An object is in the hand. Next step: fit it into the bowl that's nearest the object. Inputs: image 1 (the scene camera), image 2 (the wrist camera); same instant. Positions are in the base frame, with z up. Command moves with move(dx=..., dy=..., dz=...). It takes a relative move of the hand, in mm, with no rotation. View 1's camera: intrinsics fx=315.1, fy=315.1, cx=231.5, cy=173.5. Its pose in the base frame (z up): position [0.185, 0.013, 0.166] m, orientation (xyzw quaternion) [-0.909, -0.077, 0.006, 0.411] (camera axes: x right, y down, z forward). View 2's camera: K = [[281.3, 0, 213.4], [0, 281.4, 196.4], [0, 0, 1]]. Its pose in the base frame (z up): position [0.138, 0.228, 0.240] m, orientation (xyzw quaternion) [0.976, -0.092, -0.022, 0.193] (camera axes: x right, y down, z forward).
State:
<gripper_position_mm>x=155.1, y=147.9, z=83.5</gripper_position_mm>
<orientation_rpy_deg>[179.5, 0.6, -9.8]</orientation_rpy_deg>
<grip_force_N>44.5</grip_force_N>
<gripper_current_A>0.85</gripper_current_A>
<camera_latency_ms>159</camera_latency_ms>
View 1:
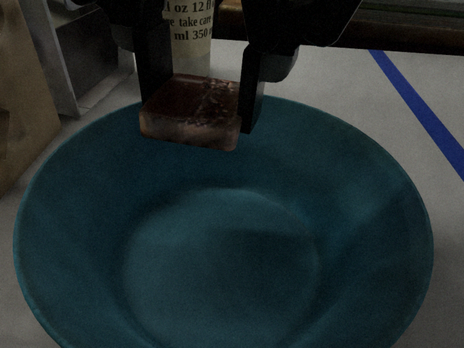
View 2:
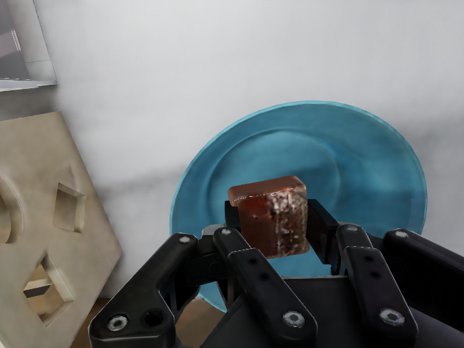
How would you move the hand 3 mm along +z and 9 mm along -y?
move(dx=0.0, dy=-9.0, dz=3.0)

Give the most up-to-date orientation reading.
[179.5, 0.6, -9.8]
